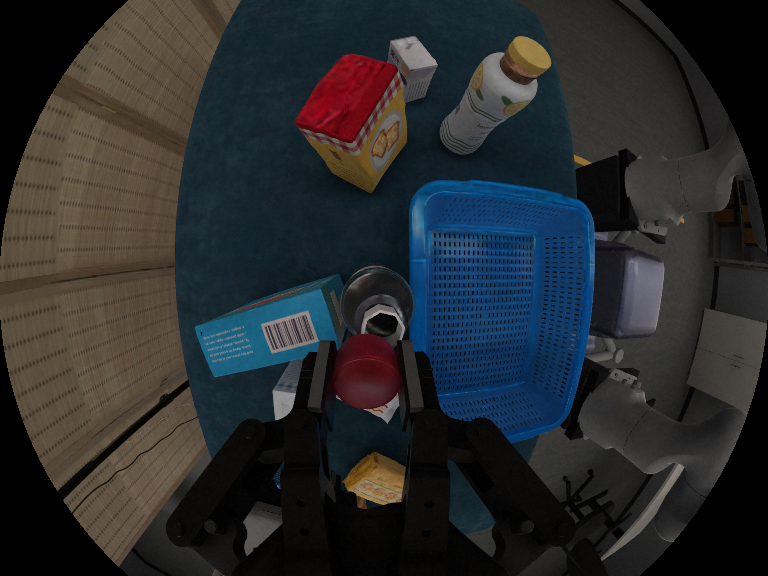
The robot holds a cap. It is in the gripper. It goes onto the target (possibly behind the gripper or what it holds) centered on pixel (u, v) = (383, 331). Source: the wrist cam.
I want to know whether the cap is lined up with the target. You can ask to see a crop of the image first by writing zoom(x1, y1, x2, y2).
zoom(300, 260, 440, 400)
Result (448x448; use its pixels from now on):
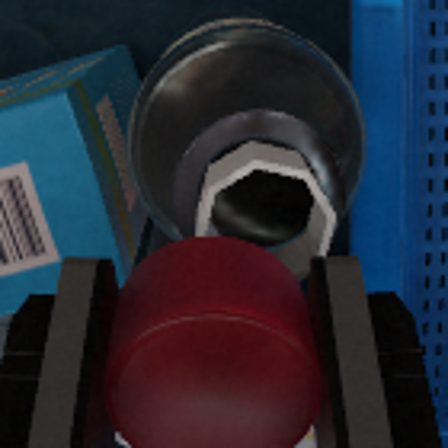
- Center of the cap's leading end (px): (212, 321)
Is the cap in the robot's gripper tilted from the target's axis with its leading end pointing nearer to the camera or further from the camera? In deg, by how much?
Nearer, 9.3°
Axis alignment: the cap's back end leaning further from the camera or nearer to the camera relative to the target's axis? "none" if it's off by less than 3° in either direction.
Further
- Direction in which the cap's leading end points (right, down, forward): [-0.06, -0.28, 0.96]
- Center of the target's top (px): (266, 228)
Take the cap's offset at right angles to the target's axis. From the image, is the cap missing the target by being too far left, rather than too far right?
Yes
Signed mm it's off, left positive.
10 mm
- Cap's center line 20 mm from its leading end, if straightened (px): (213, 378)
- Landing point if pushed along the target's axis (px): (211, 282)
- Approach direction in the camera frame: [-0.07, -0.12, 0.99]
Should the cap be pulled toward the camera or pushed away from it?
pulled
